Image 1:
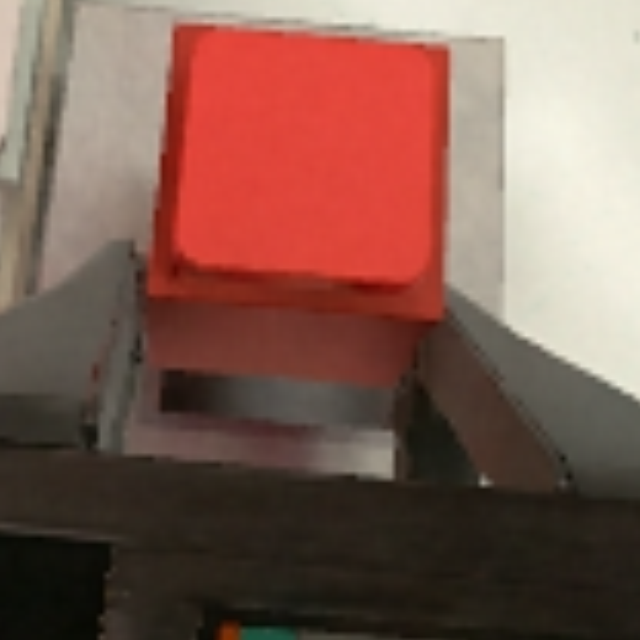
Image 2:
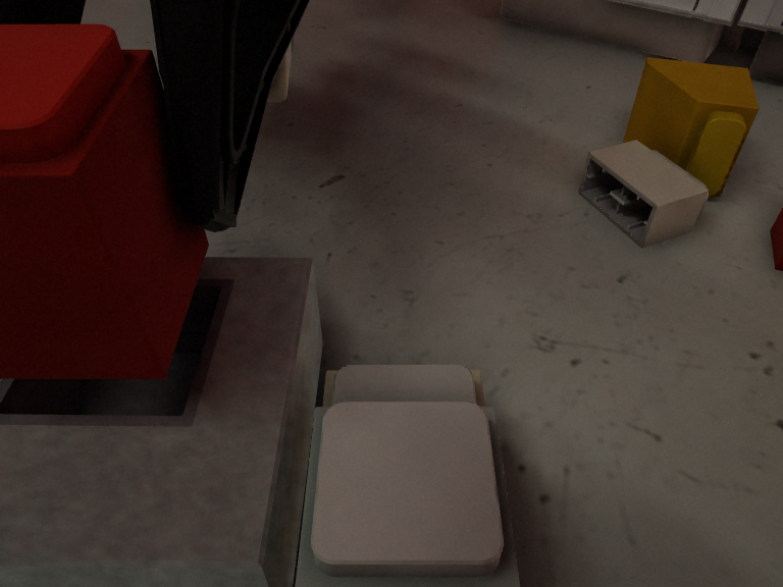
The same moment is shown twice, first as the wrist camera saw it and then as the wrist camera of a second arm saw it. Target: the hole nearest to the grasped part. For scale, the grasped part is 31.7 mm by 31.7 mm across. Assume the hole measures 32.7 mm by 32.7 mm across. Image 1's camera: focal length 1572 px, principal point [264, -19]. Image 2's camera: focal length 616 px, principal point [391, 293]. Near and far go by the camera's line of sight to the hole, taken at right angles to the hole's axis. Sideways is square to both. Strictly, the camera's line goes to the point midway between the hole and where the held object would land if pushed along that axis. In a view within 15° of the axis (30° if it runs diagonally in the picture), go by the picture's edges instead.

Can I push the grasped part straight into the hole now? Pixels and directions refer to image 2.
No. Shift the grasped part 3.3 mm away from the camera. Then guide it straight in.

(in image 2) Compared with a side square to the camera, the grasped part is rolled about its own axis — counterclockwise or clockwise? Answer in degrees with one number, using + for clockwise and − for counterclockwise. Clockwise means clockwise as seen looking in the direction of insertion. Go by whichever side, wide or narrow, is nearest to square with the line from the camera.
36
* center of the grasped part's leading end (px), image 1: [280, 256]
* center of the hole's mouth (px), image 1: [284, 300]
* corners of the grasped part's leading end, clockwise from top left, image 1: [171, 132], [404, 152], [395, 388], [147, 367]
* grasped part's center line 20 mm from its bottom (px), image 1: [291, 212]
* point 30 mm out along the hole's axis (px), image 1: [300, 250]
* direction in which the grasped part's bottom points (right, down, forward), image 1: [-0.06, 0.42, 0.91]
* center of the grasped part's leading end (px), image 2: [99, 305]
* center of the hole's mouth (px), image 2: [119, 343]
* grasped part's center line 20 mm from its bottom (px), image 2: [52, 214]
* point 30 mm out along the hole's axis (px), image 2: [61, 217]
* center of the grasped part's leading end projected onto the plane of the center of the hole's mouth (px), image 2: [122, 355]
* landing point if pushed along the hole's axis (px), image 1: [274, 278]
